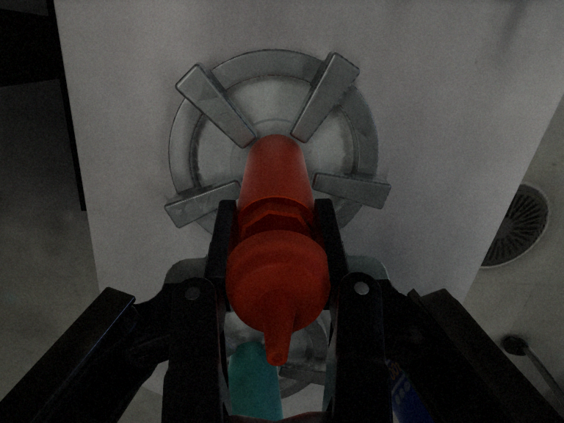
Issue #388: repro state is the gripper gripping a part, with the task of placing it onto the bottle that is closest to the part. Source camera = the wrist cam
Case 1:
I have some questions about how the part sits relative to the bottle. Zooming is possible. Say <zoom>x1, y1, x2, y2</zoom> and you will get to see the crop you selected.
<zoom>140, 150, 360, 370</zoom>
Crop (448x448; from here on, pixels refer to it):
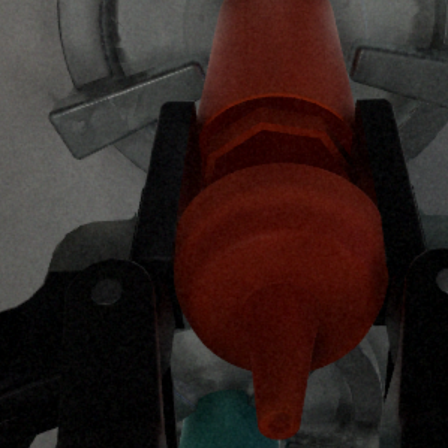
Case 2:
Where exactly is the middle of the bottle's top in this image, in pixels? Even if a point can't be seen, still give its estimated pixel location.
(277, 193)
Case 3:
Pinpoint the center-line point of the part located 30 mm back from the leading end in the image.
(288, 405)
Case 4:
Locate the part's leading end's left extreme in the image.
(173, 261)
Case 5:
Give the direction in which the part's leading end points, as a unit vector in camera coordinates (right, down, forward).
[-0.04, -0.44, 0.90]
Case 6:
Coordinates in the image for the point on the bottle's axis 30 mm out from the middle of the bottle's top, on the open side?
(286, 306)
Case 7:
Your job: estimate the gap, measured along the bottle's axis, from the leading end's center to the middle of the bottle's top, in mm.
15 mm
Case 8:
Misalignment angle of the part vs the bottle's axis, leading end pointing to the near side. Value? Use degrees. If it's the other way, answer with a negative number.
-0.3
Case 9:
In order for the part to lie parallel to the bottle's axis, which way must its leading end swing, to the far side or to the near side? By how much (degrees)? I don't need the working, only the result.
Near side, 0.3°
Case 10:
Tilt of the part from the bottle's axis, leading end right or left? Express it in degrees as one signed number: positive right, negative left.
0.9
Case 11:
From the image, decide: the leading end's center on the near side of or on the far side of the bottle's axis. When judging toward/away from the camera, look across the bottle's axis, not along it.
Far side
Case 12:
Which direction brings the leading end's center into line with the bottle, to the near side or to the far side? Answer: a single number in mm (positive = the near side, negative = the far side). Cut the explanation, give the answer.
3
